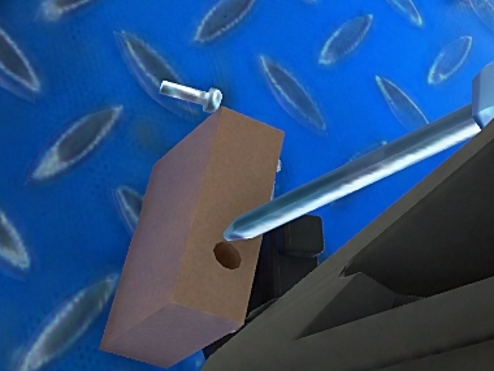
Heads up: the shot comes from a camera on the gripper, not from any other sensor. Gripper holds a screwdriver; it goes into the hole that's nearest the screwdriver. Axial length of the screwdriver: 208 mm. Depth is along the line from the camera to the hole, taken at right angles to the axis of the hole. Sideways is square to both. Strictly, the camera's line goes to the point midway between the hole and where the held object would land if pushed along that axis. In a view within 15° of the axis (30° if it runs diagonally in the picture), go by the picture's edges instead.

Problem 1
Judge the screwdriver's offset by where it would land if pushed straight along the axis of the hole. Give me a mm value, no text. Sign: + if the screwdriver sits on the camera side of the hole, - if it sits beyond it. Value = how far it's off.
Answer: 1
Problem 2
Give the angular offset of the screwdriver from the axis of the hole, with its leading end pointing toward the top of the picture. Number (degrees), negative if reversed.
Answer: +6
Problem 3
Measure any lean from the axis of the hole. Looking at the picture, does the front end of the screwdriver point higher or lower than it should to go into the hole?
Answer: higher
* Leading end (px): (227, 235)
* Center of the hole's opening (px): (227, 255)
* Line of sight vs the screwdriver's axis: 30 deg
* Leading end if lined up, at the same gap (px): (240, 246)
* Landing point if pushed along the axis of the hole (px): (214, 245)
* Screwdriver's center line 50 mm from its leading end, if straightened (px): (346, 152)
